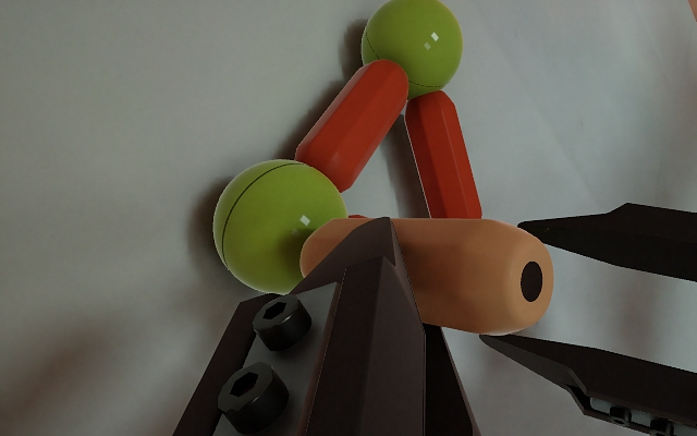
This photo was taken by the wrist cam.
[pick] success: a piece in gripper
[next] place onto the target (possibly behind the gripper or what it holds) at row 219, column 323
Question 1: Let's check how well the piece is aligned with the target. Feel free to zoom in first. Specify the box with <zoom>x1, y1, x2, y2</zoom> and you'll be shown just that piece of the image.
<zoom>140, 46, 530, 436</zoom>
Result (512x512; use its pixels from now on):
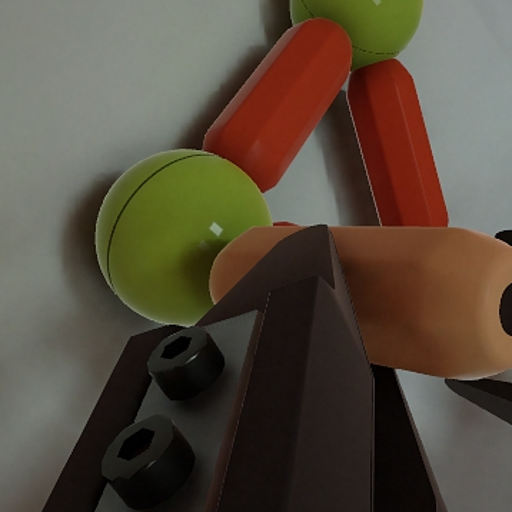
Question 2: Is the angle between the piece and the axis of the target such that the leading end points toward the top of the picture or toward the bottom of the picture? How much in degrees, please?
up, 6°
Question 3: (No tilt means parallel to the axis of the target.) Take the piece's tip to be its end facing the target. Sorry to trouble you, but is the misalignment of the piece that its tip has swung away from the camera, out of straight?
Yes
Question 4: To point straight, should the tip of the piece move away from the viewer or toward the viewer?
toward
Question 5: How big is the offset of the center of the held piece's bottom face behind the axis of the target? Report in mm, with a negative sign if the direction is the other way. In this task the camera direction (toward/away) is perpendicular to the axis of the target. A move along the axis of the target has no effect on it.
-5
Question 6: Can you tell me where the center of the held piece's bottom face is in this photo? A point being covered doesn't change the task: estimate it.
(239, 280)
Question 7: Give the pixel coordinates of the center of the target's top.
(240, 228)
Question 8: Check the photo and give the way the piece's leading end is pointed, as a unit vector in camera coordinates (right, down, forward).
[-0.65, 0.00, 0.76]
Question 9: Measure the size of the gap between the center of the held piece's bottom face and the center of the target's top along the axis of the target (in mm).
4 mm
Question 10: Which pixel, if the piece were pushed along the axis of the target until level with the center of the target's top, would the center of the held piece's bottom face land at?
(224, 281)
